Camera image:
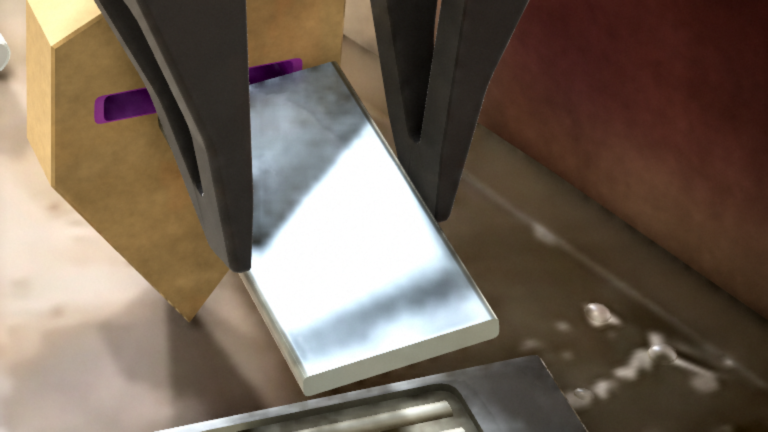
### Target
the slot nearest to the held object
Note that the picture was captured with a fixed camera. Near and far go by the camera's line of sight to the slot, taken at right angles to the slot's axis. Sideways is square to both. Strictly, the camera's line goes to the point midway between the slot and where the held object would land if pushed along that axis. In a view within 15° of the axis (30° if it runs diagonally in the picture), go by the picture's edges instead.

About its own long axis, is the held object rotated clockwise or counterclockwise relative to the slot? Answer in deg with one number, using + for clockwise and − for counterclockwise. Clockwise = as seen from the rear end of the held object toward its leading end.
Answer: -6

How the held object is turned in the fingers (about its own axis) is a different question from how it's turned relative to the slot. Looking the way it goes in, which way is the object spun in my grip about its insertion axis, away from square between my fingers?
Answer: Counterclockwise

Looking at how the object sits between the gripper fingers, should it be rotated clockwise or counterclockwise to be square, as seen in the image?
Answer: Clockwise

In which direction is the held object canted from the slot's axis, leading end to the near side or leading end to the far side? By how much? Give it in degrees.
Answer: 1° to the far side

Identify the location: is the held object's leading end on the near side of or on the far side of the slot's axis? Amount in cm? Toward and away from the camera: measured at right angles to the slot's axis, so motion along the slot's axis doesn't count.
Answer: 0.73 cm to the far side

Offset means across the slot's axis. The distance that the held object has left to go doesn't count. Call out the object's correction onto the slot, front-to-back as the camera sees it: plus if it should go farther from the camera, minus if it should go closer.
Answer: -7.3 mm

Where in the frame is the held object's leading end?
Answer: (248, 95)

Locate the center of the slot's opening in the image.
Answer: (199, 90)

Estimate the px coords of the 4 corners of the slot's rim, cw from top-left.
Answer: (103, 96), (293, 59), (292, 84), (103, 122)

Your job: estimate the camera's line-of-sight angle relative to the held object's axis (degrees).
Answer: 43

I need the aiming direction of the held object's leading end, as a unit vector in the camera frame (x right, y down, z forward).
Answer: [-0.37, -0.62, 0.69]

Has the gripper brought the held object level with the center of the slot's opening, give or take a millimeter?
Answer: yes

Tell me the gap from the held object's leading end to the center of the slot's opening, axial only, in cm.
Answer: 0.03

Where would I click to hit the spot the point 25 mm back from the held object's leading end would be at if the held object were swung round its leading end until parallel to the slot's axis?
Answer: (294, 172)

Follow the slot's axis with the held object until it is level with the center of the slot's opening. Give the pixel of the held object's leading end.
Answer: (248, 94)
